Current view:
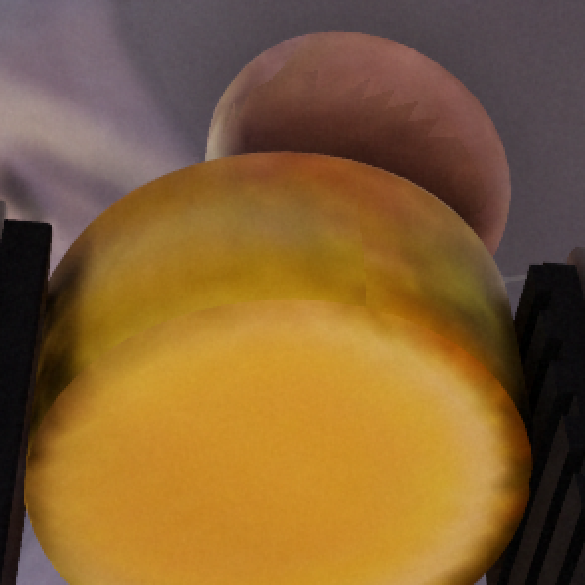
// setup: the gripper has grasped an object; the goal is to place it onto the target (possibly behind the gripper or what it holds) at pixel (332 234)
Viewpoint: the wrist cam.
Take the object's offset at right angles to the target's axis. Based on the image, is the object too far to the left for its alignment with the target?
Yes
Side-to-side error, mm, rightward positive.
-0.8 mm
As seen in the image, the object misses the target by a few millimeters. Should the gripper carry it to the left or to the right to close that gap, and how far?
To the right, 0.8 mm
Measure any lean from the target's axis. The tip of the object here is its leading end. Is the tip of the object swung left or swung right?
It's swung left.
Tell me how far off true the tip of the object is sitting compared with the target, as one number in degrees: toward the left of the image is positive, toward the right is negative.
18°
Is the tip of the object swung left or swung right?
It's swung left.
